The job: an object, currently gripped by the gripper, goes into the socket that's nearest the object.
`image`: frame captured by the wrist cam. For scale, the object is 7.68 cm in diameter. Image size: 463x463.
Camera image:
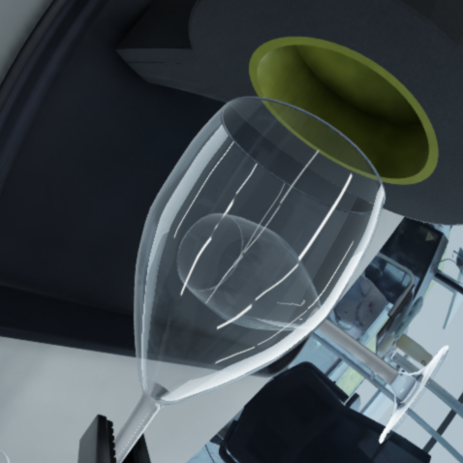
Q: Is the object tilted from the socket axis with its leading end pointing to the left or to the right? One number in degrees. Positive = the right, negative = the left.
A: -1
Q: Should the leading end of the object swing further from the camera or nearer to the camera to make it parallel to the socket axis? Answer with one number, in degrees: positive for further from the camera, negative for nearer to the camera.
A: 0
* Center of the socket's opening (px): [340, 117]
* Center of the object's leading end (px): [301, 158]
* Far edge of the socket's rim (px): [319, 149]
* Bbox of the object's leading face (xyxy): [222, 95, 385, 212]
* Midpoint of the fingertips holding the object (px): [111, 439]
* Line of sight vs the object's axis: 66°
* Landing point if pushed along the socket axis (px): [331, 109]
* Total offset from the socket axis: 4.8 mm
